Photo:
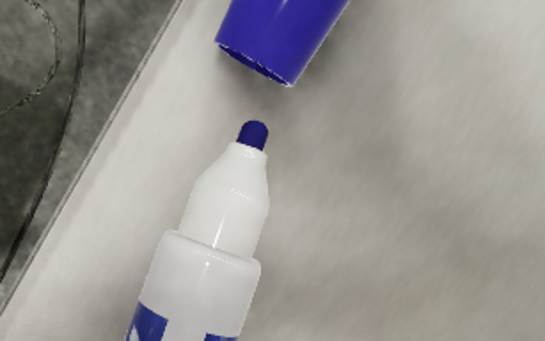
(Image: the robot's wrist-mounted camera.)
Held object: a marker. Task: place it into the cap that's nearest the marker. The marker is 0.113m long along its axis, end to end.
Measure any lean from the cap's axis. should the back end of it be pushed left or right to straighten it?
left

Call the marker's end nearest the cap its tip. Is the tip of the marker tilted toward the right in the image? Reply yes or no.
no

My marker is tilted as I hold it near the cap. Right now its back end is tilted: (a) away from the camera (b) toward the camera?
b

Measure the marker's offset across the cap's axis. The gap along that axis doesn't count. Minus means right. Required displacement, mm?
5.5 mm

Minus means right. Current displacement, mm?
-5.5 mm
